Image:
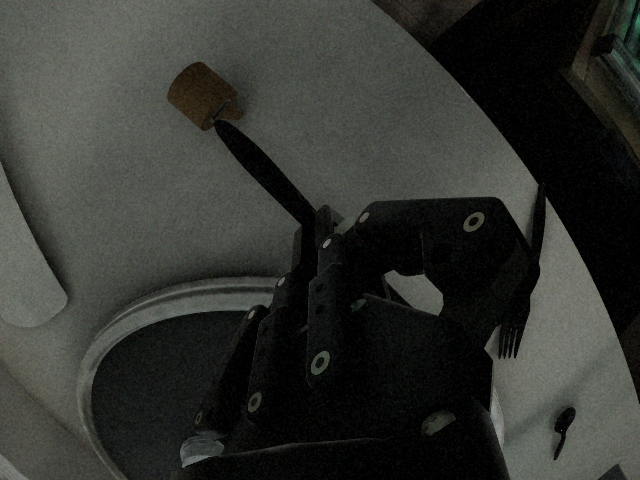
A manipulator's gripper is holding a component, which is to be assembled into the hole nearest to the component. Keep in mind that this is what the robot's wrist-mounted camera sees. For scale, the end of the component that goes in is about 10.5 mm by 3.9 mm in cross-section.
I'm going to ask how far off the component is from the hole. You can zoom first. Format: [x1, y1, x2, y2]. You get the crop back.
[150, 70, 260, 180]
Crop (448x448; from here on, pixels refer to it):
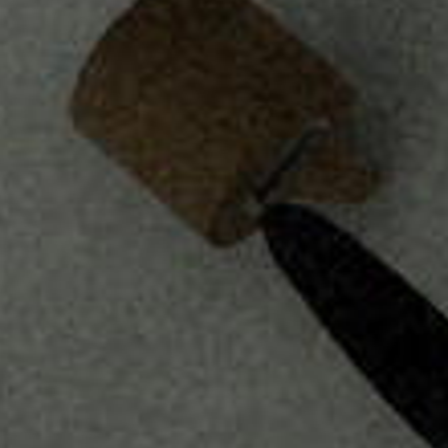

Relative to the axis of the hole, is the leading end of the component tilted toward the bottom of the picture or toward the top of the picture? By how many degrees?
Up, 4 degrees

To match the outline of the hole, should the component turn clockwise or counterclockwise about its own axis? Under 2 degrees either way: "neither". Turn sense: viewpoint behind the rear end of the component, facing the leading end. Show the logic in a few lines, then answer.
Across its leading end, its midline runs from (258, 221) to (276, 197)
Matched to the hole, that would run from (256, 221) to (278, 197)
So it's rolled about 18° counterclockwise
Final answer: Clockwise

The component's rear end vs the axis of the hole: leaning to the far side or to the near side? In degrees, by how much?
Far side, 1 degree

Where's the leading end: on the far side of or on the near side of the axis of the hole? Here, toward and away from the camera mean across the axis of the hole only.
Near side

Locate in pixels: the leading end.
(267, 209)

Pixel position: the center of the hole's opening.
(284, 166)

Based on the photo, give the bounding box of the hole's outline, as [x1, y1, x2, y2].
[251, 128, 321, 205]

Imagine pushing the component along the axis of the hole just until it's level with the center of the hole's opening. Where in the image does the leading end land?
(247, 192)
